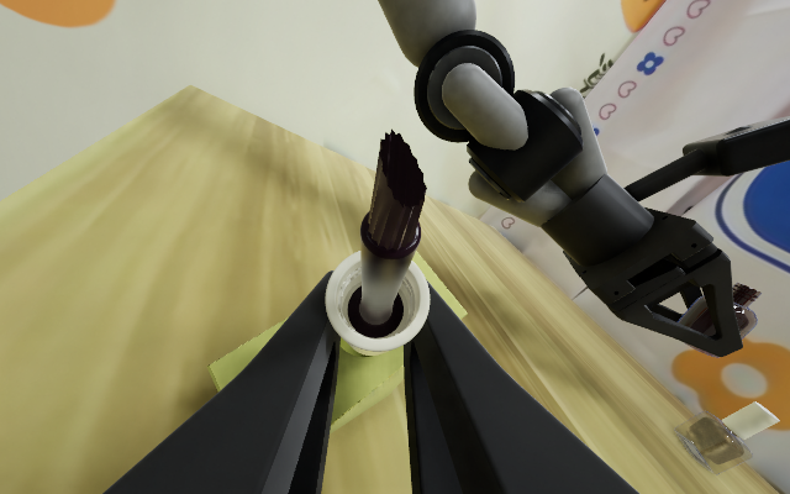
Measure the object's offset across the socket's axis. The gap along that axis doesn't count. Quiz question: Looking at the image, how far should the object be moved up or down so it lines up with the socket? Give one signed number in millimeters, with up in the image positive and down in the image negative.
+2.8 mm
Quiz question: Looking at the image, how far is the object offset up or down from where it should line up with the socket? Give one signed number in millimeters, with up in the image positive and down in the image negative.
-2.8 mm
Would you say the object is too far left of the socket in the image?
No
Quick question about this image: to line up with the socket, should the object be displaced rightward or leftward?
It should be displaced leftward.
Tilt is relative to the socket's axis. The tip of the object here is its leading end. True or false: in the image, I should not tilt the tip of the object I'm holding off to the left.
False
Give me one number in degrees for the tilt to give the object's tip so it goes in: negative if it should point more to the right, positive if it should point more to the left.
+3°
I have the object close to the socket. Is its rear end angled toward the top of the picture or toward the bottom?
Bottom
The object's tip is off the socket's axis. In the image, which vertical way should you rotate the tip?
Down
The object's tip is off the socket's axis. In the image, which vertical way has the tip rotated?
Up
